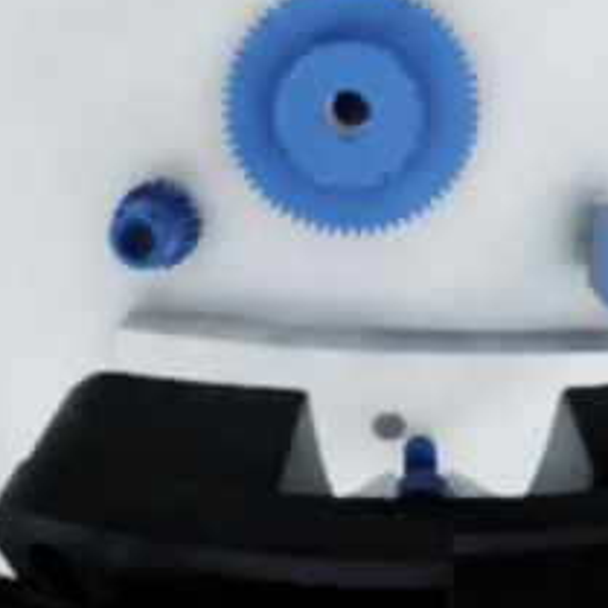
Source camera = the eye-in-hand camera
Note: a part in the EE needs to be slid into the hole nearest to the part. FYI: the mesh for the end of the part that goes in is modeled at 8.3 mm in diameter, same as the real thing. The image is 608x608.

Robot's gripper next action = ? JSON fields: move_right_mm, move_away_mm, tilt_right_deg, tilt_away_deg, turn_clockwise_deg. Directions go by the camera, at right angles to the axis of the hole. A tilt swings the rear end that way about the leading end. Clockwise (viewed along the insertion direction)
{"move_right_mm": -8.1, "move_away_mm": -5.6, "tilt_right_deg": 1, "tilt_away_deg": 2, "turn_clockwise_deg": 0}
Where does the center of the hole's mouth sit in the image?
[388, 426]
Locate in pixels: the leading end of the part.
[420, 447]
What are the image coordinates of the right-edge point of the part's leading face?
[436, 447]
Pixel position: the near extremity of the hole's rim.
[388, 412]
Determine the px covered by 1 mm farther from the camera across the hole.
3.1
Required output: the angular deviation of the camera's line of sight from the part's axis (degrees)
32
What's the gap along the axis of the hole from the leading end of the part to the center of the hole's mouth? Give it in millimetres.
2.0 mm
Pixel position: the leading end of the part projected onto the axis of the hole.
[388, 430]
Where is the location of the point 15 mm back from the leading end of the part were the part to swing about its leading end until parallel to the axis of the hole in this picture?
[422, 480]
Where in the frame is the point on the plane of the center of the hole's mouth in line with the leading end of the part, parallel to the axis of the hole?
[419, 443]
